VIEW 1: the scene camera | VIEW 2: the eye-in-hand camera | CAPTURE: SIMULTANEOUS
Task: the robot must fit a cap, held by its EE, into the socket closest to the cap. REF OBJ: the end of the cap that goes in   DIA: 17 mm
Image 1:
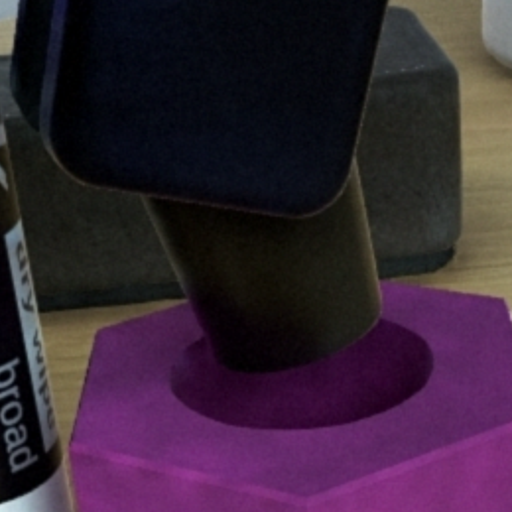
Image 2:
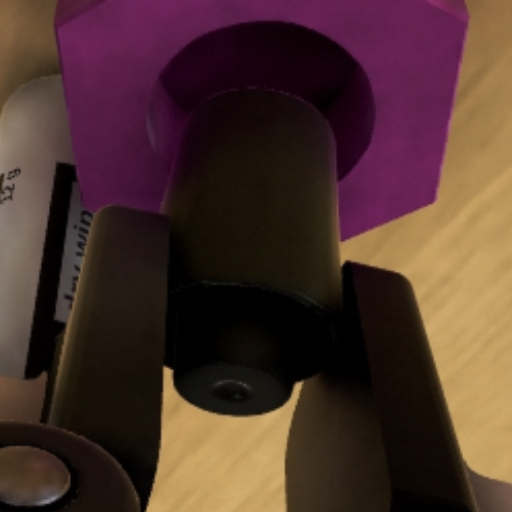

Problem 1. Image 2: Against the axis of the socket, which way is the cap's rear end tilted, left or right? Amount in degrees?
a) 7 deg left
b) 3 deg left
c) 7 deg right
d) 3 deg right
a

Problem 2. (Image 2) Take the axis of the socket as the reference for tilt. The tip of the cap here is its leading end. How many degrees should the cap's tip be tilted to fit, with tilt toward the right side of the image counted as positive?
-7°

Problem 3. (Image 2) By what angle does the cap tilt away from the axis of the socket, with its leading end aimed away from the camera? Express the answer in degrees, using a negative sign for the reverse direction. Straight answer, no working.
-11

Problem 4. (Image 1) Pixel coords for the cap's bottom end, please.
(297, 330)

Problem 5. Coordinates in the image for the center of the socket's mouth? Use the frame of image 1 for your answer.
(300, 365)

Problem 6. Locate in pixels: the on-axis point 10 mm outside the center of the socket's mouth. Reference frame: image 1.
(293, 257)

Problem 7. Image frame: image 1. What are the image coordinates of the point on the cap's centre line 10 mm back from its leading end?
(263, 223)

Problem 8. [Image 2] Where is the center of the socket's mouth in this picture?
(261, 122)

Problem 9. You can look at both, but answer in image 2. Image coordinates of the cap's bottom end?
(258, 141)

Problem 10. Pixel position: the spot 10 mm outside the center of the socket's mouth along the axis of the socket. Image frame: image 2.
(265, 187)

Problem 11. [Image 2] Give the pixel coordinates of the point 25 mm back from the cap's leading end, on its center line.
(235, 363)

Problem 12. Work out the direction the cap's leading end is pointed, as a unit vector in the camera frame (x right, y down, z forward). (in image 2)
[0.09, -0.85, 0.52]

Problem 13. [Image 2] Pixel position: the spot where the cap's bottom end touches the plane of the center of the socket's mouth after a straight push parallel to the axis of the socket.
(257, 121)

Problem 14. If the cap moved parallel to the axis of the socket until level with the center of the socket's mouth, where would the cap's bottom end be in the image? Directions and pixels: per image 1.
(299, 363)

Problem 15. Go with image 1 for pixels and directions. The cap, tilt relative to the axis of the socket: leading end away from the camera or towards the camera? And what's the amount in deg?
0 deg

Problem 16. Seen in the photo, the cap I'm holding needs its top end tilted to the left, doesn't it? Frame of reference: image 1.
No

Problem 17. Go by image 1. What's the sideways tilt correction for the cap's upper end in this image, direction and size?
Right, 13°
